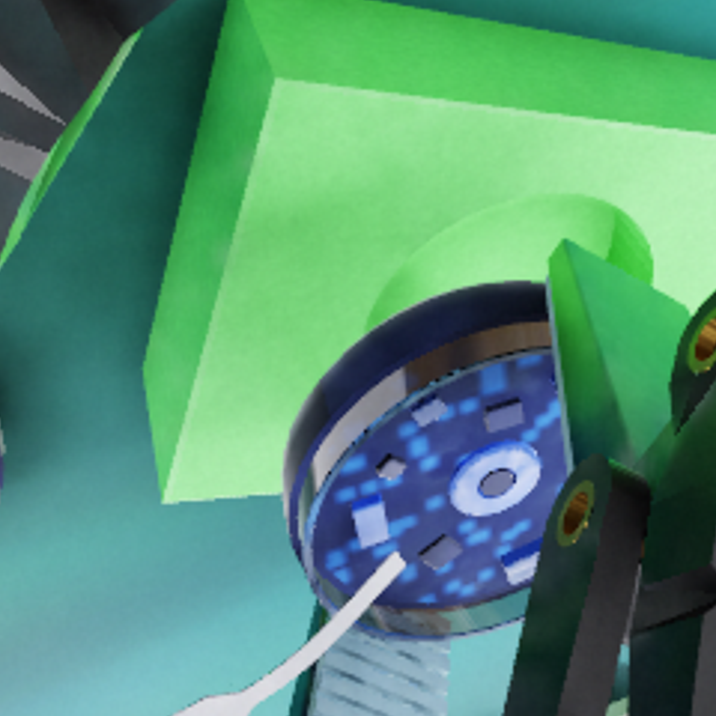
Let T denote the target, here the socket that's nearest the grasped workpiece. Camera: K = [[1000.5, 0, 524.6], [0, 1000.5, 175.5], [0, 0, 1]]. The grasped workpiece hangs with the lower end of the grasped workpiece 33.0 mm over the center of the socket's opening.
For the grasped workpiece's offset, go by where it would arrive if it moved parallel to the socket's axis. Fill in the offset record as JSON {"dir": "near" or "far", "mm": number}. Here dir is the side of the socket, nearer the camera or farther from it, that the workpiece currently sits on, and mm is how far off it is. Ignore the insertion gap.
{"dir": "near", "mm": 22.4}

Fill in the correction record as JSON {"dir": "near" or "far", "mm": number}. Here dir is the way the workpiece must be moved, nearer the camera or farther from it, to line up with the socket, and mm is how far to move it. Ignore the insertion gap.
{"dir": "far", "mm": 22.4}

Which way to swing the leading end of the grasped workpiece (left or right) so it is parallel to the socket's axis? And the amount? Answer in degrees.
0°

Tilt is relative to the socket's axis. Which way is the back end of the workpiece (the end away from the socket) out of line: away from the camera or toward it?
Toward it

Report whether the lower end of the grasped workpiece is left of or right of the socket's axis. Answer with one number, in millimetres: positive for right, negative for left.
-16.2

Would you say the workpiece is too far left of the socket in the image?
Yes

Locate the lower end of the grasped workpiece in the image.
(467, 416)

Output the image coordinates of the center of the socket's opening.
(514, 320)

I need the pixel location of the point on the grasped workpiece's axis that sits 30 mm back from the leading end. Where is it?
(528, 555)

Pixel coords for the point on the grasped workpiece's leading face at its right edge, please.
(618, 335)

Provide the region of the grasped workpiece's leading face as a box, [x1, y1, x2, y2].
[292, 275, 622, 538]

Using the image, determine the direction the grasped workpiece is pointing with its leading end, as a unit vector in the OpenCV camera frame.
[-0.35, -0.51, 0.79]

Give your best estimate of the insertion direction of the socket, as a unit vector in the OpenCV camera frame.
[-0.38, -0.57, 0.73]

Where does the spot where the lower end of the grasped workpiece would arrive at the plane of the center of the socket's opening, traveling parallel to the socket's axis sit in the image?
(410, 292)

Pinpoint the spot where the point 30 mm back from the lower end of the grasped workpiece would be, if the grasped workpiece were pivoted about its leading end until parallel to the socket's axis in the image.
(534, 563)
